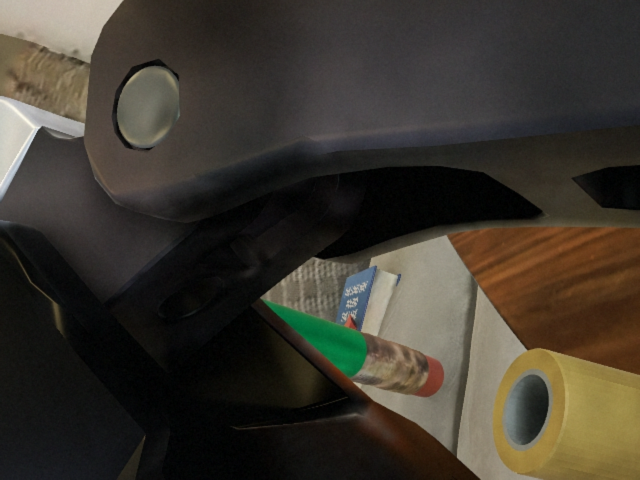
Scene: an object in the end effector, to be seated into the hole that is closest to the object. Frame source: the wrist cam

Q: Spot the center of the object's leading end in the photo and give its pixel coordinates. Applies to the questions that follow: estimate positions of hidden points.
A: (428, 377)

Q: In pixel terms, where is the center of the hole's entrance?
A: (526, 409)

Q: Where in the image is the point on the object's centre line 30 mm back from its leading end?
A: (329, 350)

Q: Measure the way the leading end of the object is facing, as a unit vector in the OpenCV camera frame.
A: [0.68, 0.28, 0.67]

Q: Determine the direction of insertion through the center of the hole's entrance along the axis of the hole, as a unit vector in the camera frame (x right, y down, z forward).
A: [0.93, 0.27, 0.26]

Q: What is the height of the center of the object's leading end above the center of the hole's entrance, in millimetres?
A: 22.8 mm

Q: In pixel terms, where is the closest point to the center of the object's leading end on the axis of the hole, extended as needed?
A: (429, 385)

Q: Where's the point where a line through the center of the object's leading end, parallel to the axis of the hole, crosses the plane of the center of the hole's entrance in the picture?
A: (524, 401)

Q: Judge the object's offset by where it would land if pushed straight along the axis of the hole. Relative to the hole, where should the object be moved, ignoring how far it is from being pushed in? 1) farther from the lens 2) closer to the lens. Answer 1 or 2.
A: 2

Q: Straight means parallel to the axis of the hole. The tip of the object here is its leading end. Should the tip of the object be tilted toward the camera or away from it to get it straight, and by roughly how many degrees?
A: Toward the camera, 28°
